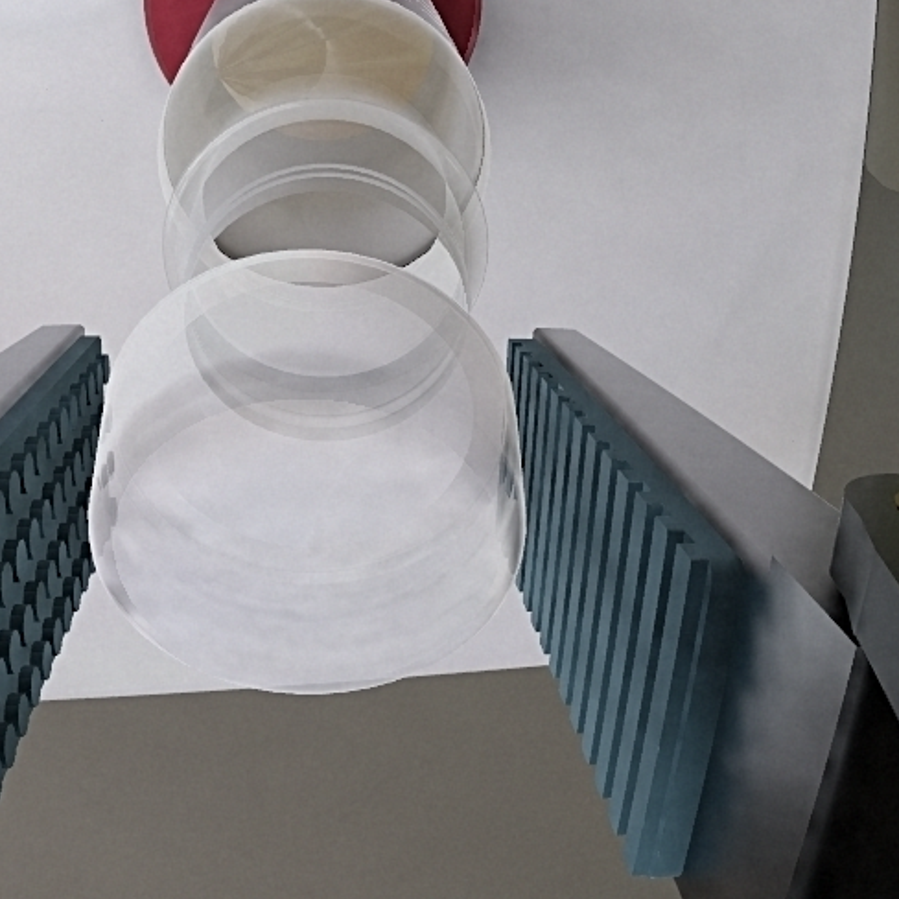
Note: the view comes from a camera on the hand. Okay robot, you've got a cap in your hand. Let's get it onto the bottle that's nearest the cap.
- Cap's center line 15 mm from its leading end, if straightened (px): [308, 514]
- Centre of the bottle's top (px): [326, 311]
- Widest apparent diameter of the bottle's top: 290 px
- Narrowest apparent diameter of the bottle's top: 254 px
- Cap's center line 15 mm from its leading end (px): [307, 521]

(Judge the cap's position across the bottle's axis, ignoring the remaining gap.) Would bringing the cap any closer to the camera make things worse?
No
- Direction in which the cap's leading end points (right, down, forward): [0.01, -0.68, 0.73]

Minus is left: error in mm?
-2 mm

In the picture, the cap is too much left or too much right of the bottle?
Too much left
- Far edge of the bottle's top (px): [325, 433]

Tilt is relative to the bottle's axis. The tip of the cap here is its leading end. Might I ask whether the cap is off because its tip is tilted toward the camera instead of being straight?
Yes

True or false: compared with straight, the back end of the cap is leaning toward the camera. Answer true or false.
false

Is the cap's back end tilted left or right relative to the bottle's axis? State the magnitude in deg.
0.4 deg left
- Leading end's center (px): [309, 426]
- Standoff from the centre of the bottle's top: 1.7 cm
